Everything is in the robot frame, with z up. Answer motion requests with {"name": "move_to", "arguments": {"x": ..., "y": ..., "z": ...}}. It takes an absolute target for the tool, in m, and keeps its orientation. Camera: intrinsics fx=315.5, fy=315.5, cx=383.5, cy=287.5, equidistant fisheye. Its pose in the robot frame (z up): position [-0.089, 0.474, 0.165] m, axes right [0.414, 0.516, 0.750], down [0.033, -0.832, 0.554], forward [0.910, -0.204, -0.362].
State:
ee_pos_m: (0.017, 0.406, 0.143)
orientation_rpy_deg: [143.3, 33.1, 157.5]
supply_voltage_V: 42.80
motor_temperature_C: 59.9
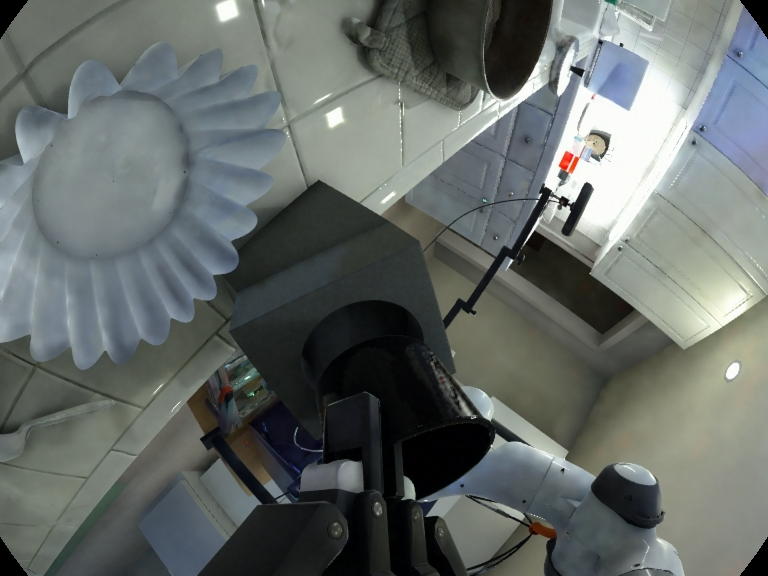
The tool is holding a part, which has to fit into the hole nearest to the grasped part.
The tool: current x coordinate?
0.017 m
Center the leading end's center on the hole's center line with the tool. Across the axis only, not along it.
{"name": "move_to", "arguments": {"x": 0.012, "y": 0.411, "z": 0.139}}
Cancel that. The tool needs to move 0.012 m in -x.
{"name": "move_to", "arguments": {"x": 0.005, "y": 0.406, "z": 0.143}}
